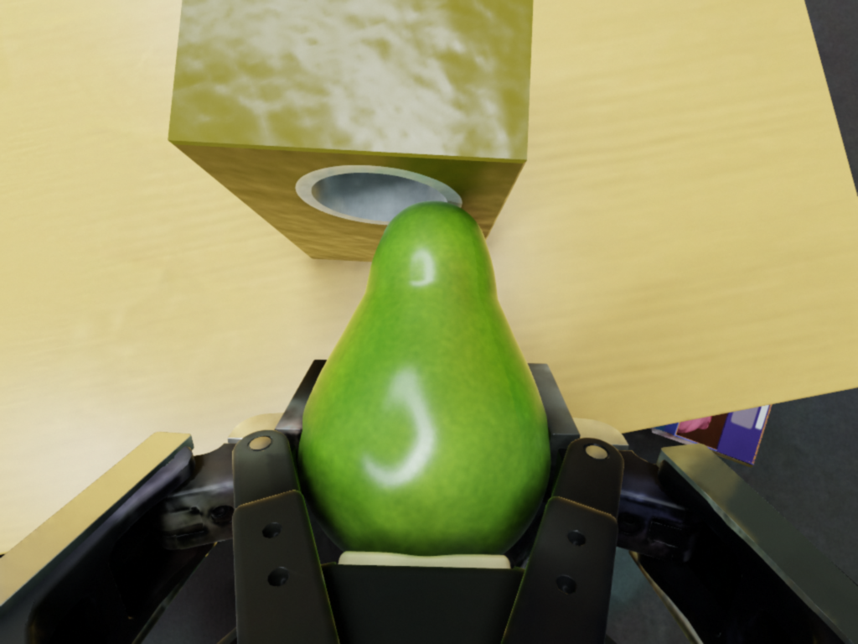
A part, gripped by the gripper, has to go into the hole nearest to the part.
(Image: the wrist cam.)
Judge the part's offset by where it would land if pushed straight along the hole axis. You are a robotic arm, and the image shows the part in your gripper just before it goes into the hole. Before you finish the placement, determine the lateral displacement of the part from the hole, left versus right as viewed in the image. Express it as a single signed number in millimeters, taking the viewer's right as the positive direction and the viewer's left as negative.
+15.9 mm

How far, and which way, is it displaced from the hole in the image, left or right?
15.9 mm right

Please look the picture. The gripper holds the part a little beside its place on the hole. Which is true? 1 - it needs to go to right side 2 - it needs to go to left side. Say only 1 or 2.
2
